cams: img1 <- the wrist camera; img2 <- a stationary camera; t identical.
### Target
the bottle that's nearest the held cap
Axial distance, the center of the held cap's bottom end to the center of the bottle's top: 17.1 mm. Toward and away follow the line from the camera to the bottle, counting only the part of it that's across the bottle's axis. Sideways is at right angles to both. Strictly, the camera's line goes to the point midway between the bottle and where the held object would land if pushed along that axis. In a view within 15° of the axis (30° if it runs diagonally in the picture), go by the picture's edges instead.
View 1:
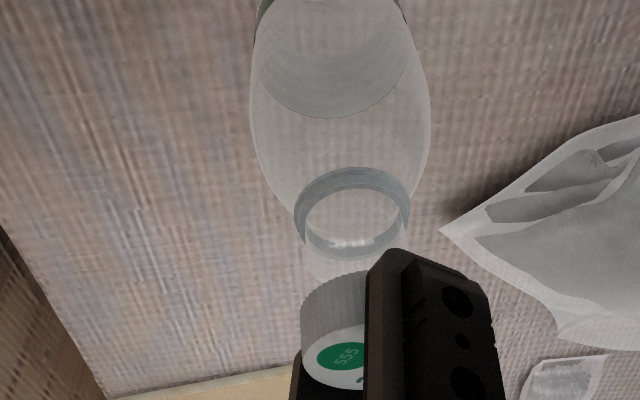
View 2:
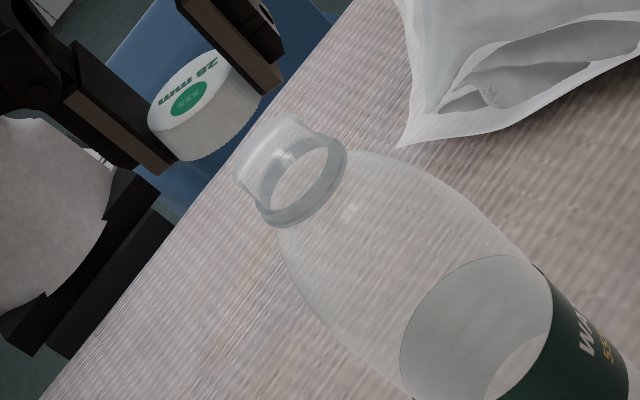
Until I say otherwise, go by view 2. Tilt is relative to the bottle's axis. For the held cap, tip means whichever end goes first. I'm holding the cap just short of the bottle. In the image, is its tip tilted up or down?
Down

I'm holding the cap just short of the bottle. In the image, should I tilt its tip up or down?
Up
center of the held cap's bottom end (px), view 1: (367, 308)
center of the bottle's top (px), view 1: (357, 257)
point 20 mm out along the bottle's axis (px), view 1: (368, 325)
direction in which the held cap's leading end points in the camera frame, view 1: [-0.08, -0.74, 0.67]
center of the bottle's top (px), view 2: (266, 149)
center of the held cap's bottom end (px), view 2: (219, 119)
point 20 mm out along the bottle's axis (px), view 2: (217, 105)
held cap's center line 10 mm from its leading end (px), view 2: (195, 93)
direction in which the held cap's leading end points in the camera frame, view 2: [0.59, 0.63, 0.51]
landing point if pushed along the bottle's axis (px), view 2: (260, 156)
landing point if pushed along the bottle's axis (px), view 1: (358, 251)

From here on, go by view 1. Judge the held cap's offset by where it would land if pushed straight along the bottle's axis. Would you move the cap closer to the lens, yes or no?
No
